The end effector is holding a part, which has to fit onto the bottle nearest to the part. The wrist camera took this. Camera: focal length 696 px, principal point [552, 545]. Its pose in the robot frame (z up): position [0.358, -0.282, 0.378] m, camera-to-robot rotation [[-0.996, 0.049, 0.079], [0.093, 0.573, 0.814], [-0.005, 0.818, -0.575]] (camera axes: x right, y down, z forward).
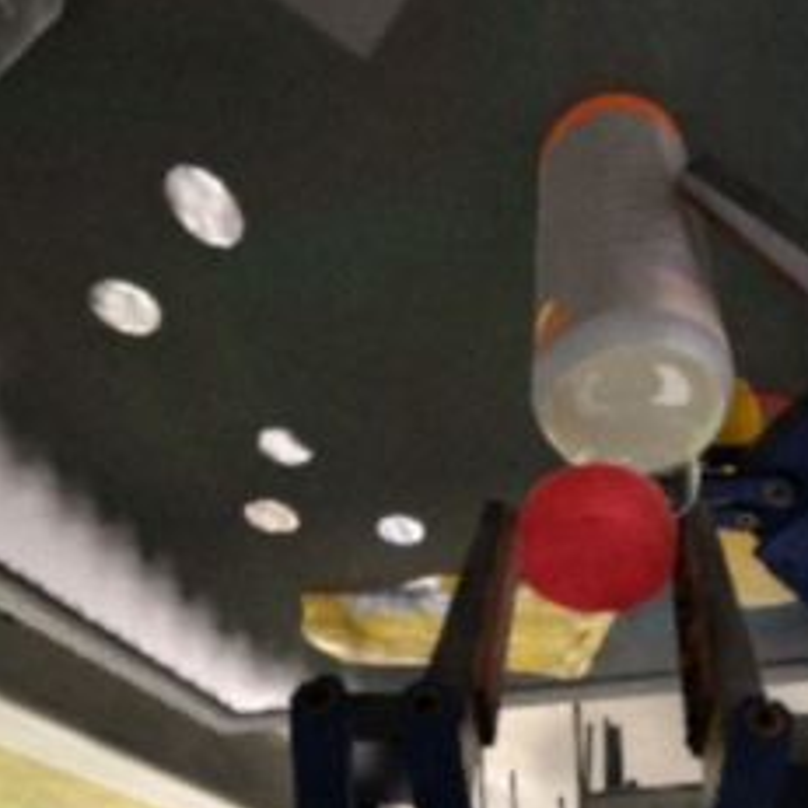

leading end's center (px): [596, 515]
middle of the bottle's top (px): [640, 493]
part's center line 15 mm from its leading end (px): [595, 560]
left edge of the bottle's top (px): [584, 497]
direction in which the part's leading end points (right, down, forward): [0.06, -0.73, 0.68]
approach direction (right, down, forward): [0.00, -0.82, 0.58]
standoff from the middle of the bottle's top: 10 mm
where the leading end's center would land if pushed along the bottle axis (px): [595, 484]
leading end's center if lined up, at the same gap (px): [643, 524]
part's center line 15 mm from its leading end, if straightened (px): [598, 565]
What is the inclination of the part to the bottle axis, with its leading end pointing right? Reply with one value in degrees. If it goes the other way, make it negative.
2
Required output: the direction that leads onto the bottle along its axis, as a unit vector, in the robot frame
[0.00, 0.00, -1.00]
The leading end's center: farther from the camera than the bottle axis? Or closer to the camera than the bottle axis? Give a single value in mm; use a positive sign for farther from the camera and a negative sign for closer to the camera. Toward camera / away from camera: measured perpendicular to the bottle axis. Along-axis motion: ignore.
-5
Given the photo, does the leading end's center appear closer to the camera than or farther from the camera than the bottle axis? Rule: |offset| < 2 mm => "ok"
closer
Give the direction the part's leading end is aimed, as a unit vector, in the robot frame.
[-0.05, 0.14, -0.99]
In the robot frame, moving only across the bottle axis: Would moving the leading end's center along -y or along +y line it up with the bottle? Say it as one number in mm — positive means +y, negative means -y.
5
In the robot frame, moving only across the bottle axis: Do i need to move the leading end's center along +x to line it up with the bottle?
no
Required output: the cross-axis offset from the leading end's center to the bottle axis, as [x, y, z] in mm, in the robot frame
[-11.9, 4.7, 0.0]
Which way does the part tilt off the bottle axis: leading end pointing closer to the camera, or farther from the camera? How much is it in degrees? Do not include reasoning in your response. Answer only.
farther, 8°
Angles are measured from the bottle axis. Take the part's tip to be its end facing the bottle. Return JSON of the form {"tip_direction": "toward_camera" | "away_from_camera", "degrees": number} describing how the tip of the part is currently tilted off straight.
{"tip_direction": "away_from_camera", "degrees": 8}
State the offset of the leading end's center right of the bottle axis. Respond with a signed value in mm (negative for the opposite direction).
-12
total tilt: 8°
